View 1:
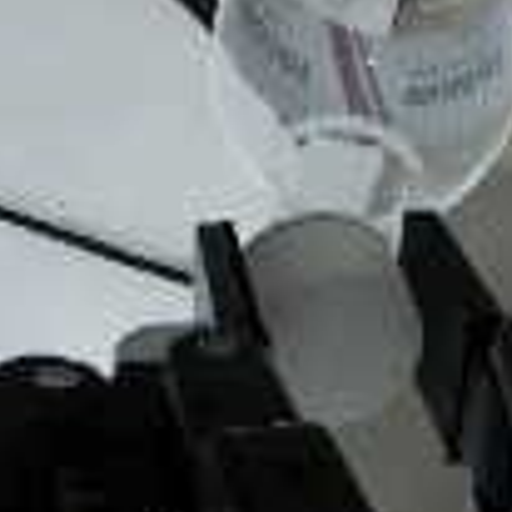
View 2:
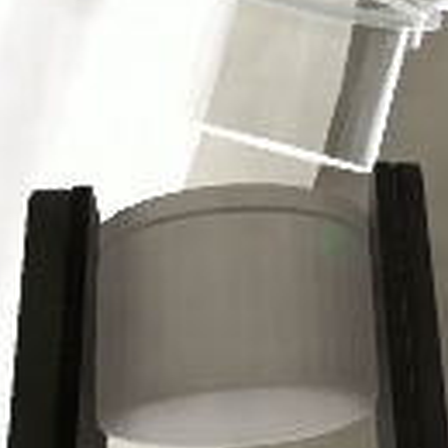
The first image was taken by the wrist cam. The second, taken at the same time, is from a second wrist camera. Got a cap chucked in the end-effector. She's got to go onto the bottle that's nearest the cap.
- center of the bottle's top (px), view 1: (327, 253)
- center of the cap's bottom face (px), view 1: (312, 287)
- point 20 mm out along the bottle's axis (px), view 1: (305, 353)
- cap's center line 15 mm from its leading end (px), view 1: (330, 343)
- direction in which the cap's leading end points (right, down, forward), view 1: [-0.04, -0.40, 0.91]
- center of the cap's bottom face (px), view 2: (233, 233)
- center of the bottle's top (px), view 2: (269, 146)
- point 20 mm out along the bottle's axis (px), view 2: (217, 339)
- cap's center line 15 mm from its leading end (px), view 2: (237, 385)
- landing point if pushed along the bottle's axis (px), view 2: (257, 142)
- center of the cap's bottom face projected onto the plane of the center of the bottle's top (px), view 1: (323, 241)
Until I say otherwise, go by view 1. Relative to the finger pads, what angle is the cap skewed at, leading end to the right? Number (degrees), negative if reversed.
0
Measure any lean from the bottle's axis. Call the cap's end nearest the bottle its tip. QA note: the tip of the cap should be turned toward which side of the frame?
Right
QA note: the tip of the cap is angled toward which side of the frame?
Left
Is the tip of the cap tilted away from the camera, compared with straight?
Yes
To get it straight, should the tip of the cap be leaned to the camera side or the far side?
Lean it 22° to the camera side.
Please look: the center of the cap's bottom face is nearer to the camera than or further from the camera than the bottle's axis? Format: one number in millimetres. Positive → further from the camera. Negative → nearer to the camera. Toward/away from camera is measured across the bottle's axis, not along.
-3
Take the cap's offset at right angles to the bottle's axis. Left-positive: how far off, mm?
1 mm
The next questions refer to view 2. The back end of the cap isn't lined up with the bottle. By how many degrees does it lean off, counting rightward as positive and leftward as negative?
+17°
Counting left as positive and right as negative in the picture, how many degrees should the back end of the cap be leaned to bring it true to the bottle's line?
17°
